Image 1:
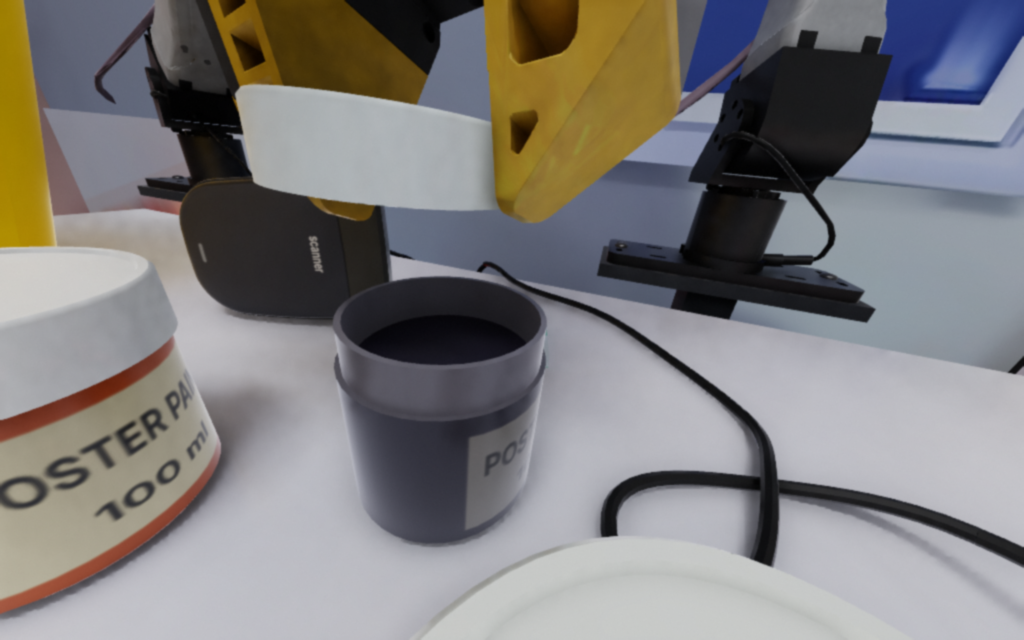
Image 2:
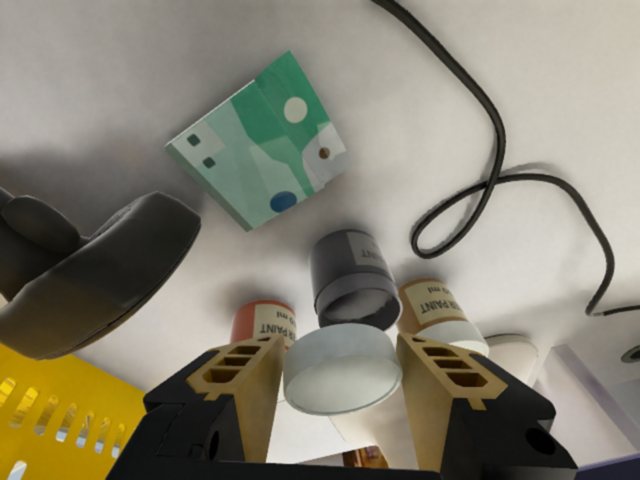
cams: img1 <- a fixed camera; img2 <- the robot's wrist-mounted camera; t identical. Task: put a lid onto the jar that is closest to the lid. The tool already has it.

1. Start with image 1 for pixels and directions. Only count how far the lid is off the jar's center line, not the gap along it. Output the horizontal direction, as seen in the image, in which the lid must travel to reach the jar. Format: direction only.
right

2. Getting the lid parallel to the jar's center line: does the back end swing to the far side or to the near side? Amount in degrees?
Near side, 1 degree

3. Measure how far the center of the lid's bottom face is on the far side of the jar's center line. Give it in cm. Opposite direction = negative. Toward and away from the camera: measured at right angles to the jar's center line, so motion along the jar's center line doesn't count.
1.40

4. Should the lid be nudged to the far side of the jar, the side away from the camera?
No

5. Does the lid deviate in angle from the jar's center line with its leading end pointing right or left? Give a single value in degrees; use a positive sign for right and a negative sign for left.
-1
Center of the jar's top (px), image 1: (446, 309)
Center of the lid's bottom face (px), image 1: (399, 193)
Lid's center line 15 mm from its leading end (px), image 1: (397, 119)
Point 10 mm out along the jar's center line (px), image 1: (446, 270)
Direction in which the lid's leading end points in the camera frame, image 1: [-0.11, 0.90, 0.42]
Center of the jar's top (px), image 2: (360, 316)
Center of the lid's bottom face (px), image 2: (338, 357)
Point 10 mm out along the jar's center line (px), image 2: (364, 332)
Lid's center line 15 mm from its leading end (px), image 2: (344, 388)
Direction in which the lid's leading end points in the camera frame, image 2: [-0.12, -0.59, 0.80]
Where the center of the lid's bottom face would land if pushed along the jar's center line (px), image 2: (331, 317)
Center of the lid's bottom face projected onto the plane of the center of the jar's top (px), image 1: (405, 288)

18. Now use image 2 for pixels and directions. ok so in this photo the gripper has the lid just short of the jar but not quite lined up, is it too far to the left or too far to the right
too far to the left

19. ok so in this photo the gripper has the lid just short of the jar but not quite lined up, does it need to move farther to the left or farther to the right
farther to the right
